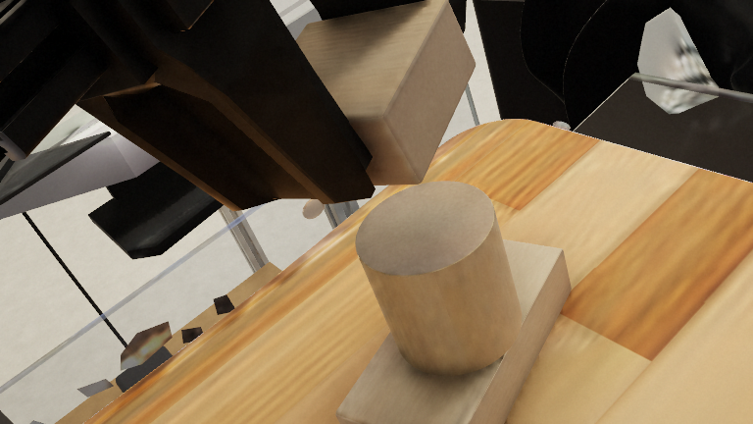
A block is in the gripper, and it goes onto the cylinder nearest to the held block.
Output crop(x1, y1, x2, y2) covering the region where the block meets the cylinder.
crop(250, 30, 640, 420)
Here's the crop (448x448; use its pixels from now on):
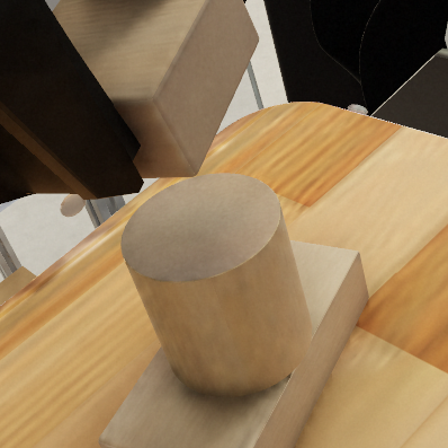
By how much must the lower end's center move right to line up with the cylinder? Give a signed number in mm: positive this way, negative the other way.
2.3
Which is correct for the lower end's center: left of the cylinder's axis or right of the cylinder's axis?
left
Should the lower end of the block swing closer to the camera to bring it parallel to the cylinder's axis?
yes
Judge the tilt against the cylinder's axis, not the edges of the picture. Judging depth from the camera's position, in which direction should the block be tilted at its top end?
Away from the camera's position
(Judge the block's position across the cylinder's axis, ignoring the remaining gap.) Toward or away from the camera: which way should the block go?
Away from the camera
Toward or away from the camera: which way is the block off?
Toward the camera
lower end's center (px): (144, 112)
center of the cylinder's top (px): (198, 223)
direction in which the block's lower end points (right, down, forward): [0.42, 0.66, 0.62]
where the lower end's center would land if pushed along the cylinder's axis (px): (191, 240)
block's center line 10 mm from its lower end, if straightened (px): (124, 55)
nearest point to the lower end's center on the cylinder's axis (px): (154, 95)
